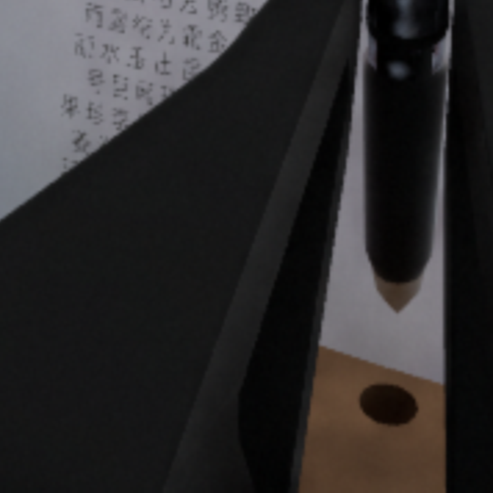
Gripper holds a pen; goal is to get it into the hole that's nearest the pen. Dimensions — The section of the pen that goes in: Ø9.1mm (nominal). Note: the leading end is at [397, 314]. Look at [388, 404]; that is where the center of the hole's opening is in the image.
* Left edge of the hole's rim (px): [359, 396]
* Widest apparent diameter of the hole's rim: 59 px
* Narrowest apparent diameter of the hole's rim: 40 px
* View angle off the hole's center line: 43°
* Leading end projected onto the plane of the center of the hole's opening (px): [373, 403]
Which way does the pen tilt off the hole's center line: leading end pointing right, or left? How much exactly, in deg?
Right, 7°
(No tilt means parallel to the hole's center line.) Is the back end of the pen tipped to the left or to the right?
left
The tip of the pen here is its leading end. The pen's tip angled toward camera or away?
away
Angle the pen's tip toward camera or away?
toward
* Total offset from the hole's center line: 2.6 mm
